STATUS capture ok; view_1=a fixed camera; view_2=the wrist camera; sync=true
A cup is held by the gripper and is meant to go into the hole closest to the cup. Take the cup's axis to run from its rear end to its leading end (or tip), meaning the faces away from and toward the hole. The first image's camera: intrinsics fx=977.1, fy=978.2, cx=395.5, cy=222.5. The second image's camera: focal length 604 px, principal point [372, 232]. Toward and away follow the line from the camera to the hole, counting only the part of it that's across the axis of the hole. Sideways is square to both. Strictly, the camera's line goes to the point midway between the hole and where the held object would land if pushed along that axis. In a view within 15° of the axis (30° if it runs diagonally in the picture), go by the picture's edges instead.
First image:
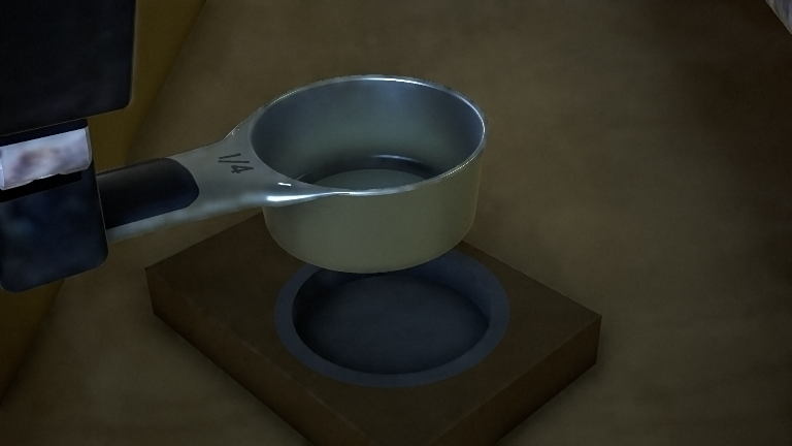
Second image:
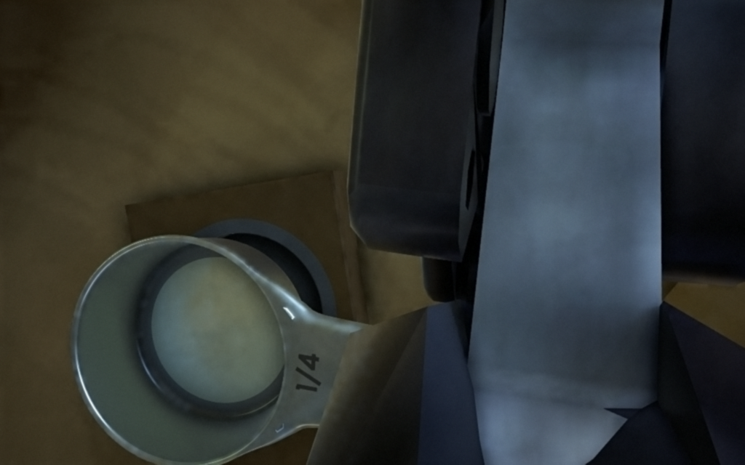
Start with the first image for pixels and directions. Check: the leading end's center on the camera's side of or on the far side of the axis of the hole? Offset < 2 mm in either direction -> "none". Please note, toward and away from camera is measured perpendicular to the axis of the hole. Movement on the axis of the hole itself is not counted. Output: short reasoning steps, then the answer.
The first image: leading end at [370, 214], hole at [391, 306]
The second image: leading end at [220, 330], hole at [244, 313]
Let g be the gap along the axis, d the offset away from the first image's camera, and s the offset to the right in the first image
s ≈ -5.0 mm
In the first image it looks 23.7 mm out along the axis: 0.78 g + 0.62 d + 0.01 s = 23.7
In the second image it looks 0.9 mm across the axis (down is positive): 0.47 d - 0.88 s = 0.9
Solving: g = 36.4 mm, d = -7.4 mm
=> camera's side

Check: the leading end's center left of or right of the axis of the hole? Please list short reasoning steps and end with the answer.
Leading end at [370, 214], hole at [391, 306]
Gap along the axis ≈ 36.2 mm
Pushed straight in, it lands at [374, 323]
Its miss has a component of 17.7 px left
Scale that way ≈ 3.55 px/mm
Offset = 17.7 / 3.55 = 5.0 mm
=> left

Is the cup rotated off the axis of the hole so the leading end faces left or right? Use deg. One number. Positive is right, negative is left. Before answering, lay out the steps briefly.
Leading end at [370, 214]
30 mm back along its center line: [366, 110]
If it were straight, that would be at [366, 109]
The difference has a component of 0.6 px left
At about 4.15 px/mm, that's 0.6 / 4.15 = 0.1 mm
Its rear end leans asin(0.1 / 30) = 0° that way
=> 0
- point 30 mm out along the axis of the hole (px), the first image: [389, 218]
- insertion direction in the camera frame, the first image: [0.02, 0.83, 0.55]
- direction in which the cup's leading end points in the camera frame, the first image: [0.02, 0.83, 0.56]
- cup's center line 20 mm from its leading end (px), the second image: [186, 348]
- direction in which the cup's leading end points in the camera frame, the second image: [0.19, -0.08, 0.98]
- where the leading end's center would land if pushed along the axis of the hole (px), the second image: [266, 304]
